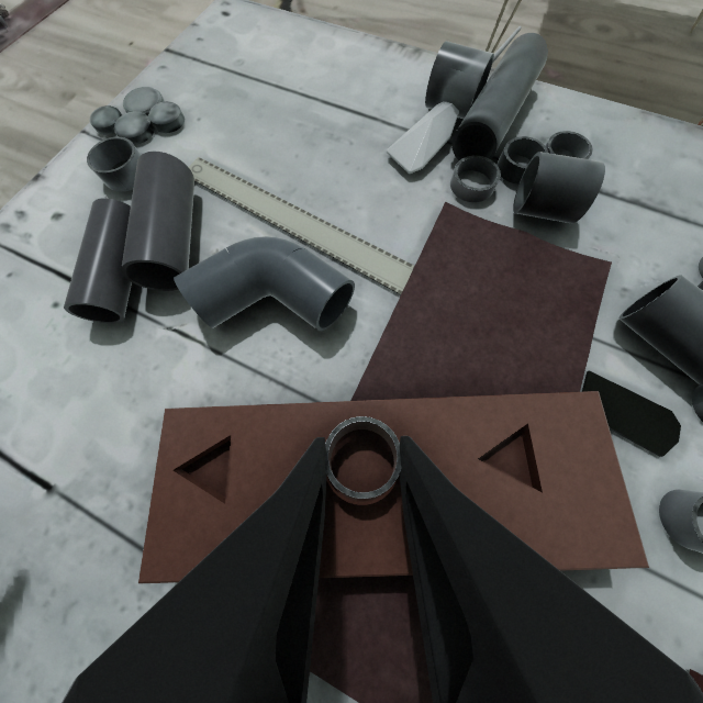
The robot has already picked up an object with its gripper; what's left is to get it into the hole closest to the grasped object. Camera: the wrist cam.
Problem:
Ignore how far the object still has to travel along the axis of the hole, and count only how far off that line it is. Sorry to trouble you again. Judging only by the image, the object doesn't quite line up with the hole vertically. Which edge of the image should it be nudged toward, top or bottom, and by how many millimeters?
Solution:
Bottom, 1.0 mm
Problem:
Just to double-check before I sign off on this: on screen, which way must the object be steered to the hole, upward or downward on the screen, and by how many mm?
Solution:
Downward, 1.0 mm
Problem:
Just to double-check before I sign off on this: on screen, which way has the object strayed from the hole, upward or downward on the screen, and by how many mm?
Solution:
Upward, 1.0 mm
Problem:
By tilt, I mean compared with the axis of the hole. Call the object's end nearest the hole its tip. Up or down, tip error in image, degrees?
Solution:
Down 11°
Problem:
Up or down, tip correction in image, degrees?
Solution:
Up 11°
